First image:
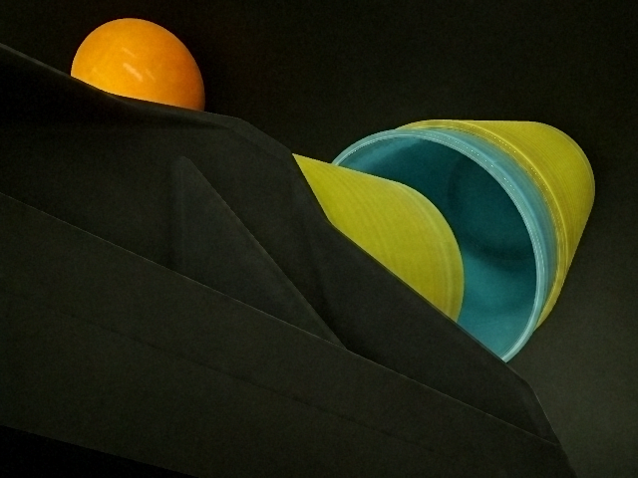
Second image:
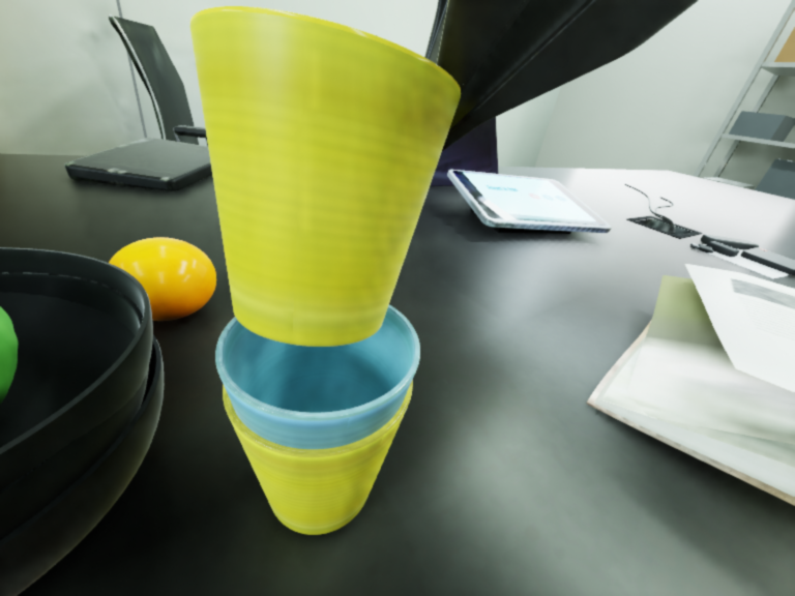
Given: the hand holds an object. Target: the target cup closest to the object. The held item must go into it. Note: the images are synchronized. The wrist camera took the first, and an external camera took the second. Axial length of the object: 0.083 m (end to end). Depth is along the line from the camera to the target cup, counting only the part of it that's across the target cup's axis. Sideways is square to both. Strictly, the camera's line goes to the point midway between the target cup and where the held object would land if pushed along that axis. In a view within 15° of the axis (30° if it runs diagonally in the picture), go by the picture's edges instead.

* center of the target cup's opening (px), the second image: (324, 337)
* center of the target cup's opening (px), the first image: (411, 261)
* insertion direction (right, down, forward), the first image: [0.59, -0.28, 0.75]
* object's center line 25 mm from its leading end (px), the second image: (318, 252)
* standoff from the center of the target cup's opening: 9.6 mm
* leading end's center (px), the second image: (311, 314)
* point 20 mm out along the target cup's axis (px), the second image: (325, 295)
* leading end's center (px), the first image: (379, 274)
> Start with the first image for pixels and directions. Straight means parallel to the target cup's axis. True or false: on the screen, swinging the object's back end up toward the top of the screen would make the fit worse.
True
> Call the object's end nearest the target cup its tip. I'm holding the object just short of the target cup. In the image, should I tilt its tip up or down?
Up
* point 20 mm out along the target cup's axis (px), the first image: (376, 284)
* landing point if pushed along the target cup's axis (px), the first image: (396, 263)
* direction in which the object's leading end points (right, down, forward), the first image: [0.64, -0.07, 0.76]
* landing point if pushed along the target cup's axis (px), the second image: (311, 334)
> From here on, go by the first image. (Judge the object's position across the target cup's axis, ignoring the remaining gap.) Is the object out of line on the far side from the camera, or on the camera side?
On the far side from the camera, 5.1 mm.
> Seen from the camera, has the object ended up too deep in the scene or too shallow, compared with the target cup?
Too deep
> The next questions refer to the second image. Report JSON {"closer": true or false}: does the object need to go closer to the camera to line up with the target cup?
{"closer": true}
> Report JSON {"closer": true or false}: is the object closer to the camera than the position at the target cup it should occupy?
{"closer": false}
